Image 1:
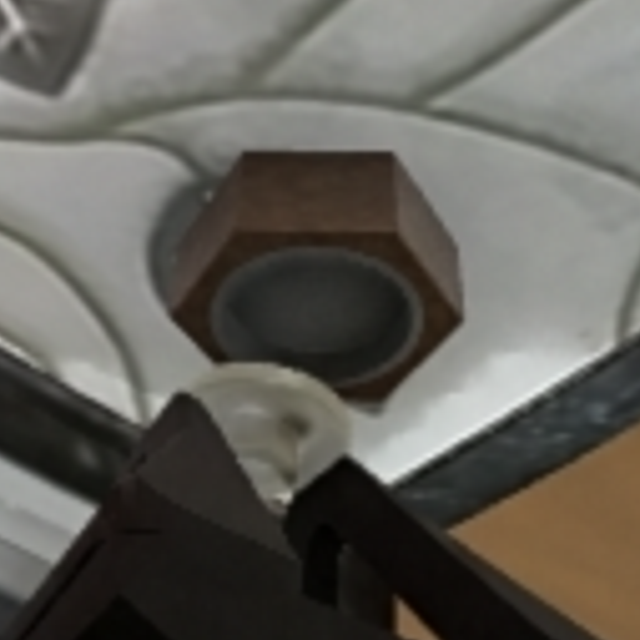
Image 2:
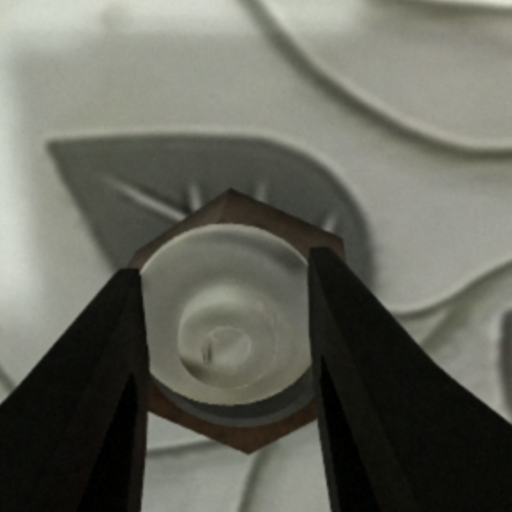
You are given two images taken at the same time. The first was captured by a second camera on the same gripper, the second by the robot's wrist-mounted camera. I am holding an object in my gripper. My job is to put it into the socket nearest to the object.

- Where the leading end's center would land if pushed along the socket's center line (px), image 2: [234, 276]
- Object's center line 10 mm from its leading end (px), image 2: [226, 344]
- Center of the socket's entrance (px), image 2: [234, 347]
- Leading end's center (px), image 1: [262, 421]
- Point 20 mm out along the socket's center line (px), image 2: [221, 419]
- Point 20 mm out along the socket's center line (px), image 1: [313, 419]
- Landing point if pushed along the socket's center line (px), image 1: [266, 366]
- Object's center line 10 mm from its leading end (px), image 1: [253, 468]
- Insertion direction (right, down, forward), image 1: [0.05, -0.59, 0.81]
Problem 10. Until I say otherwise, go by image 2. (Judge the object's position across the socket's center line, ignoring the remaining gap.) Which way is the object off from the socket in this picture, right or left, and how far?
Left, 2.4 mm
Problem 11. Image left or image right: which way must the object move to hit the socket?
Image right
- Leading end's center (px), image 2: [227, 310]
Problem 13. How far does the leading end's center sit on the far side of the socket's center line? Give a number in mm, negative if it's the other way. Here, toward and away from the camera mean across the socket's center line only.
-14.1
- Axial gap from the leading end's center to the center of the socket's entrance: 11.8 mm
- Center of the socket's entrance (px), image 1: [316, 322]
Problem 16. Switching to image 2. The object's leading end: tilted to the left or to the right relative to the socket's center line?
Left
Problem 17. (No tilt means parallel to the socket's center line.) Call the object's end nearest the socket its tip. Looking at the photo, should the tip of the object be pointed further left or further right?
It should be pointed further right.
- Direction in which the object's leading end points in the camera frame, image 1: [0.14, -0.54, 0.83]
